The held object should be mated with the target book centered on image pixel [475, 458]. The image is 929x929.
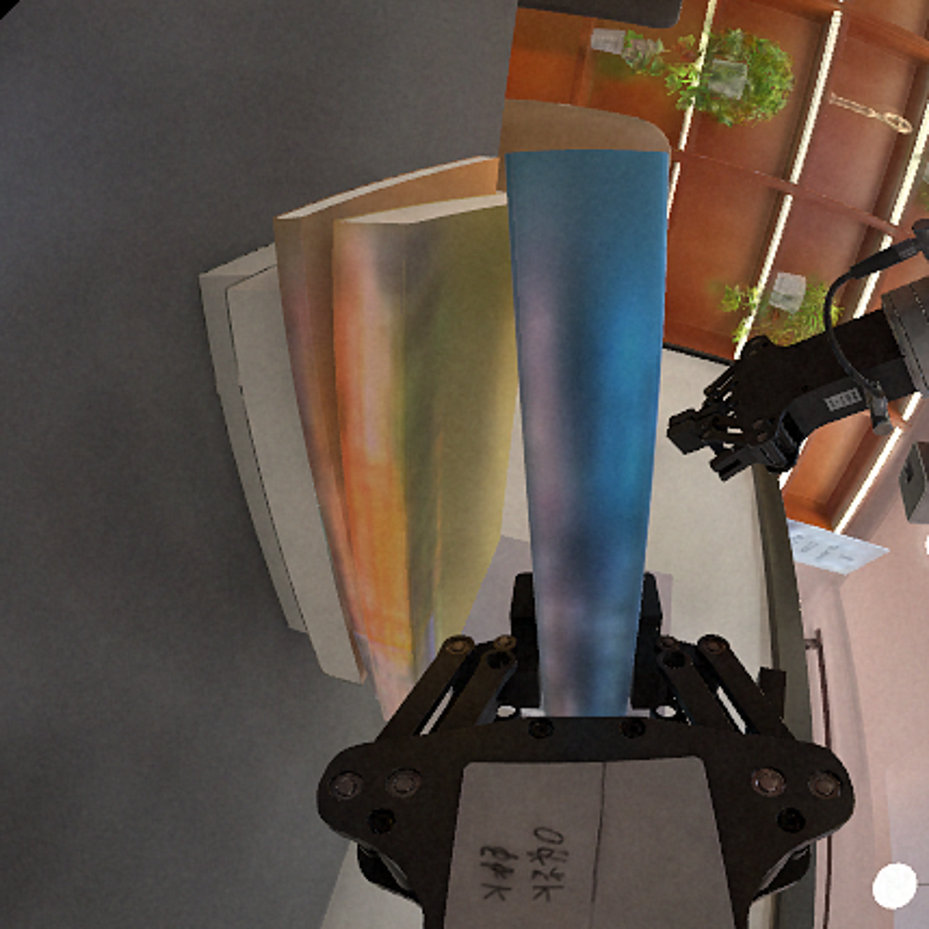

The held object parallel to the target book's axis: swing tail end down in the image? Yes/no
yes
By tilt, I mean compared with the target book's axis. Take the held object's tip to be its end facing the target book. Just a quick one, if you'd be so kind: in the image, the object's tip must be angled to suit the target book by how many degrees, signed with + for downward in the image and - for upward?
-13.3°
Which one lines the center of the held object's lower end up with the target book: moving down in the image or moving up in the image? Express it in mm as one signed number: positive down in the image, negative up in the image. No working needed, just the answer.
-17
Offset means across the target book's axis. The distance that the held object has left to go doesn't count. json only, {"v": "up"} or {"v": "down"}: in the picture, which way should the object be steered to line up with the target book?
{"v": "up"}
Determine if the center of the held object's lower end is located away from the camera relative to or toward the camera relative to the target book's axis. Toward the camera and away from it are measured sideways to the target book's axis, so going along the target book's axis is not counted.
toward
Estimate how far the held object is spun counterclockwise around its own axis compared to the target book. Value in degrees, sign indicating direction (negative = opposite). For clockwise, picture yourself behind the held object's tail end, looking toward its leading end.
-0.7
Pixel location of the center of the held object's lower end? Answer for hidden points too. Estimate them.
(555,519)
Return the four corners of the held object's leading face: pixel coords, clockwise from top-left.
(502,153), (552,176), (565,592), (557,861)
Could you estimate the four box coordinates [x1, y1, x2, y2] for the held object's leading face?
[502, 153, 565, 861]
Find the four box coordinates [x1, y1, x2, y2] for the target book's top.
[409, 198, 543, 732]
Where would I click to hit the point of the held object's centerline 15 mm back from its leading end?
(597,519)
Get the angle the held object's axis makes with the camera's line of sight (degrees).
87.5°
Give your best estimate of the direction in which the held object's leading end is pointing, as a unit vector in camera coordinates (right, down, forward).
[-1.00, 0.00, 0.05]
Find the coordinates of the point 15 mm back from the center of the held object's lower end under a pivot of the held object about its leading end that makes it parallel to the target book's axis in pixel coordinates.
(596,529)
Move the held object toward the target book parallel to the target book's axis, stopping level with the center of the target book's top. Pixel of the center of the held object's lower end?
(445,495)
